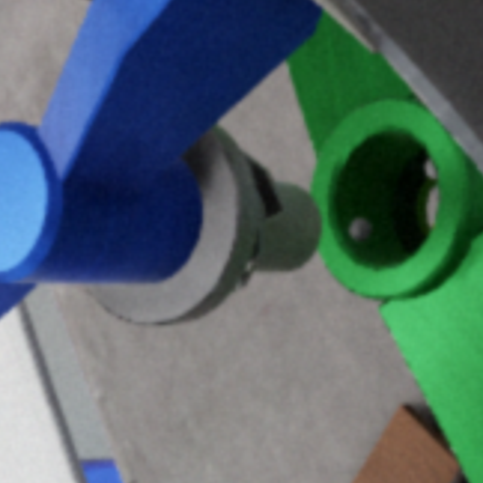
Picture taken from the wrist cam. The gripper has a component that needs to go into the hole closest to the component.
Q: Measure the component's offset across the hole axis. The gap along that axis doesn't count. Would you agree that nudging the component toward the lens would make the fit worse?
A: No
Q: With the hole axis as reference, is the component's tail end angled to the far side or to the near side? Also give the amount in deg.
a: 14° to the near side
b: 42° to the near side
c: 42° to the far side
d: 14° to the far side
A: a
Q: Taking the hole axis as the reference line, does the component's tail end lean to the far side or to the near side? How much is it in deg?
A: 14° to the near side
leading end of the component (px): [288, 228]
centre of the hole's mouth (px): [380, 197]
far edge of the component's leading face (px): [251, 223]
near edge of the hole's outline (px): [436, 202]
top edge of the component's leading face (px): [293, 183]
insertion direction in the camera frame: [0.78, 0.12, 0.61]
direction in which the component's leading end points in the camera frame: [0.61, 0.11, 0.78]
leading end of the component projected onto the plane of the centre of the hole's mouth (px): [368, 235]
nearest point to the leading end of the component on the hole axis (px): [301, 186]
